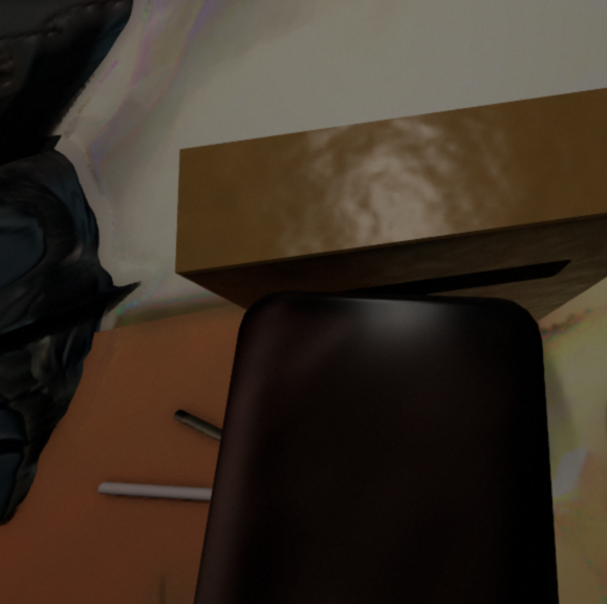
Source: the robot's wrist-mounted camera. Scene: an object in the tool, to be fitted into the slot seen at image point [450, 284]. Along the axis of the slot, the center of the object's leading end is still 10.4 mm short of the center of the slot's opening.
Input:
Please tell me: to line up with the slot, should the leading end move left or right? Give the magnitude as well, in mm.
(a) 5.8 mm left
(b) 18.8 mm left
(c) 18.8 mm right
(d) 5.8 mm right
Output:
c

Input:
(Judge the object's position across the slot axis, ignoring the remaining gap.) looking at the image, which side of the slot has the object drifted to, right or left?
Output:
left

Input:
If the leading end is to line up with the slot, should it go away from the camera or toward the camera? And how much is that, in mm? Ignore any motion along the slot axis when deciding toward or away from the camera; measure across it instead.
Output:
Away, 28.6 mm

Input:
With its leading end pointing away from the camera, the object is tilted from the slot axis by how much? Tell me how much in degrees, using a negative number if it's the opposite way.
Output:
+1

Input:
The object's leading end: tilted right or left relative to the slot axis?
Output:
Right

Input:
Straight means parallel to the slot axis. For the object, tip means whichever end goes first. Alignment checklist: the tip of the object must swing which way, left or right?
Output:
left

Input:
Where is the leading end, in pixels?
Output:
[391, 299]

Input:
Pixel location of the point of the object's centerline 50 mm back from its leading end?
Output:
[380, 501]

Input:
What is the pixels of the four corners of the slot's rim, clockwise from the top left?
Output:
[332, 292], [574, 258], [554, 276], [342, 305]

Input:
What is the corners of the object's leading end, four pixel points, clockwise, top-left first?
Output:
[264, 287], [518, 295], [505, 309], [282, 301]

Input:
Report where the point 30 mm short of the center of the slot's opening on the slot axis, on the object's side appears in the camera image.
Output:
[465, 368]

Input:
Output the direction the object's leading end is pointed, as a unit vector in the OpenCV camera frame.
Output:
[0.04, -0.96, 0.27]

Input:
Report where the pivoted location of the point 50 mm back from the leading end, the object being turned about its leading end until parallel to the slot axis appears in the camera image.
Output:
[417, 499]

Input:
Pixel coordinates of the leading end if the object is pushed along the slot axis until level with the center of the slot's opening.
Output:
[386, 264]

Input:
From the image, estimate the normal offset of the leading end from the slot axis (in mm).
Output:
34.2 mm
